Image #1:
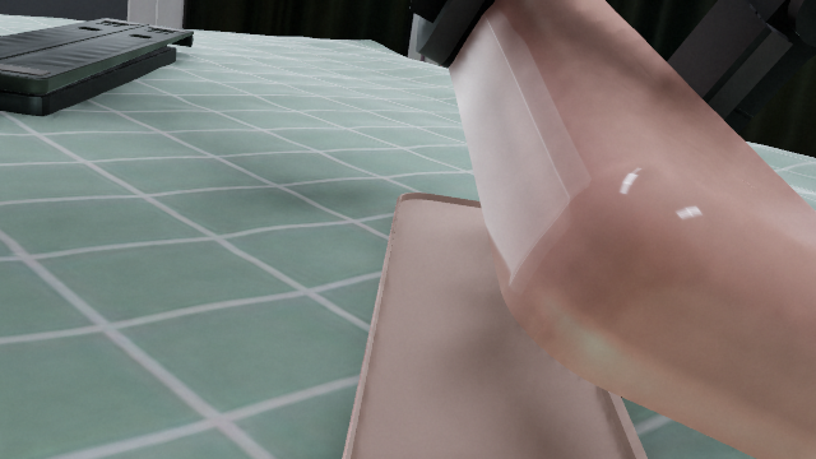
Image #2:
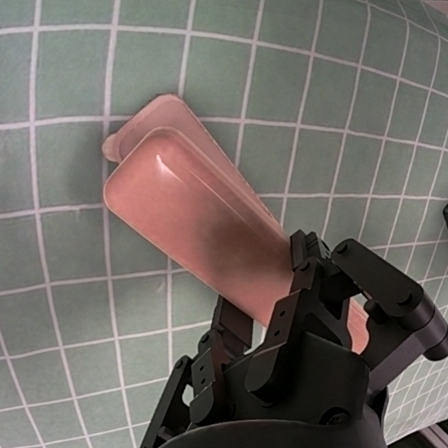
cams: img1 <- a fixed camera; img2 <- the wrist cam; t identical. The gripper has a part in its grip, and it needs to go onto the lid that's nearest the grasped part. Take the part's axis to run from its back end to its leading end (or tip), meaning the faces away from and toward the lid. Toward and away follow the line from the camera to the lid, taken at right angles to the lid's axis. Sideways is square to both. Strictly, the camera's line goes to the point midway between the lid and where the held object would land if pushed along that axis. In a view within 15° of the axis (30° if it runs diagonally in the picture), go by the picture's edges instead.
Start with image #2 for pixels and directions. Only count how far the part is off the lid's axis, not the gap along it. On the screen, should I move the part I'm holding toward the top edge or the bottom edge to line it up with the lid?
top
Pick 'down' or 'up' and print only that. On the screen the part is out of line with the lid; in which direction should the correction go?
up
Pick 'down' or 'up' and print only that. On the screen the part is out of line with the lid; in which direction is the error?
down
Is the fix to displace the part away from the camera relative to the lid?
No
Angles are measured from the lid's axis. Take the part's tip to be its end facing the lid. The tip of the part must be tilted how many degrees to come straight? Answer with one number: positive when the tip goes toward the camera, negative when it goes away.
+11°
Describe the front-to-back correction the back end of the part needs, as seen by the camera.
Leaning away from the camera
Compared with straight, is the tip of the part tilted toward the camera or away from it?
The tip is tilted 11° away from the camera.
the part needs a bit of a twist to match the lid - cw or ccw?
cw
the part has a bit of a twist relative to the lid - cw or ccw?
ccw
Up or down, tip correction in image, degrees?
Down 21°
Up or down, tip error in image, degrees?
Up 21°
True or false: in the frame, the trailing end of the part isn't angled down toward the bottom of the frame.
False
